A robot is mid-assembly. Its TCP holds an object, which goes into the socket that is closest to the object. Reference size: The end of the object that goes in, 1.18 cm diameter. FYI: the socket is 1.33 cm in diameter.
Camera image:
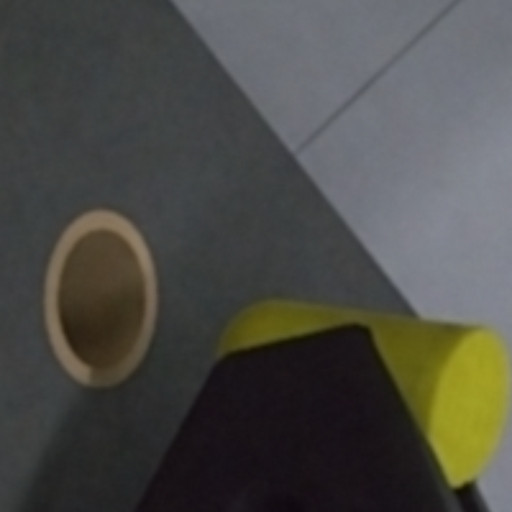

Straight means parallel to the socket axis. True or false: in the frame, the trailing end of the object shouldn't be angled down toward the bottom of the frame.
True
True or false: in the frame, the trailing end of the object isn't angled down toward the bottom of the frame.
False
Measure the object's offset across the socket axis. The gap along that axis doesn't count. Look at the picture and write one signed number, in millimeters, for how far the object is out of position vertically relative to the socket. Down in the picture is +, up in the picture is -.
+4.4 mm
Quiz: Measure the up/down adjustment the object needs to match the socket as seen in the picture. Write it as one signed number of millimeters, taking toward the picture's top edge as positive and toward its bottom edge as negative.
+4.4 mm
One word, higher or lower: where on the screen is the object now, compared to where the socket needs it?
lower
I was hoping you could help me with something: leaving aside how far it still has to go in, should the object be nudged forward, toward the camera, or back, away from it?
back
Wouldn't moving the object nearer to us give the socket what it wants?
No
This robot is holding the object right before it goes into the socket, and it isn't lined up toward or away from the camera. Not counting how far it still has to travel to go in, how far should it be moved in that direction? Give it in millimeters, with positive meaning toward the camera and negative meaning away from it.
-0.8 mm
